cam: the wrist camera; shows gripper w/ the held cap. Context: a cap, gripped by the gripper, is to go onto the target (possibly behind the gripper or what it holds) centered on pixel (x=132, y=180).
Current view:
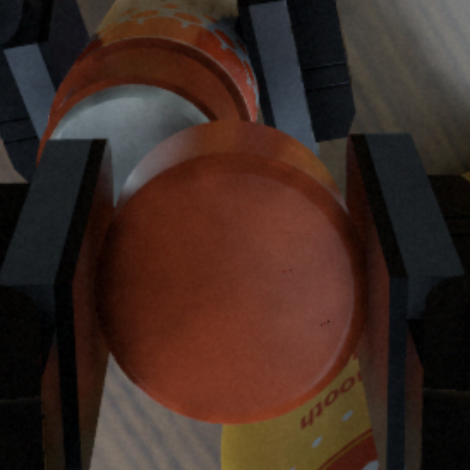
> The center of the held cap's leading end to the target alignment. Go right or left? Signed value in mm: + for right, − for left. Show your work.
Leading end at [230, 237], target at [132, 180]
Gap along the axis ≈ 8.6 mm
Pushed straight on, it lands at [235, 211]
Its miss has a component of 107.2 px right
Scale that way ≈ 8.25 px/mm
Offset = 107.2 / 8.25 = 13.0 mm
Final answer: -13.0
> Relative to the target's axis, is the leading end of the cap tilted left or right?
left
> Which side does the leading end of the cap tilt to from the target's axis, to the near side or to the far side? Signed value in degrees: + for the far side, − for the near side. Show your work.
Leading end at [230, 237]
20 mm back along its center line: [232, 281]
If it were straight, that would be at [217, 311]
The difference has a component of 32.4 px to the near side
At about 9.22 px/mm, that's 32.4 / 9.22 = 3.5 mm
Its back end leans asin(3.5 / 20) = 10° that way, so its leading end points to the far side
Final answer: +10
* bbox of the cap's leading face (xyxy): [112, 120, 348, 354]
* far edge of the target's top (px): [108, 264]
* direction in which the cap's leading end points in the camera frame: [-0.02, -0.04, 1.00]
